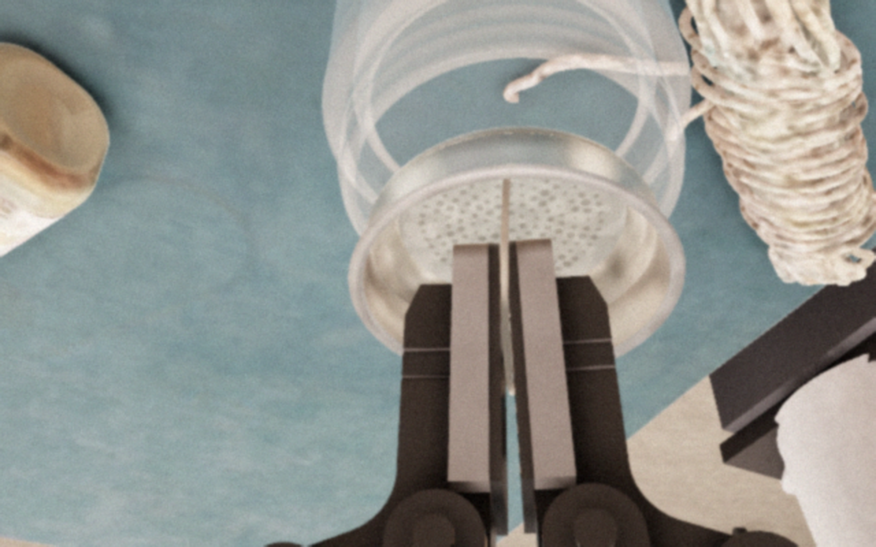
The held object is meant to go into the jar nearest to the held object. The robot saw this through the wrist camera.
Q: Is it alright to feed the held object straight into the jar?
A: Yes. It's lined up and straight, so slide it straight in.
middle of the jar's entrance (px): [511, 192]
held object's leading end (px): [511, 220]
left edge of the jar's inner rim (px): [356, 205]
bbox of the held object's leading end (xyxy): [381, 119, 642, 301]
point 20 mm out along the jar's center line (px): [518, 280]
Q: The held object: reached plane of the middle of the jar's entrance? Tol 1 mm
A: no
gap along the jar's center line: 6.3 mm
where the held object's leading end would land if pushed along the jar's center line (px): [509, 194]
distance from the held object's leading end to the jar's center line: 0.7 mm
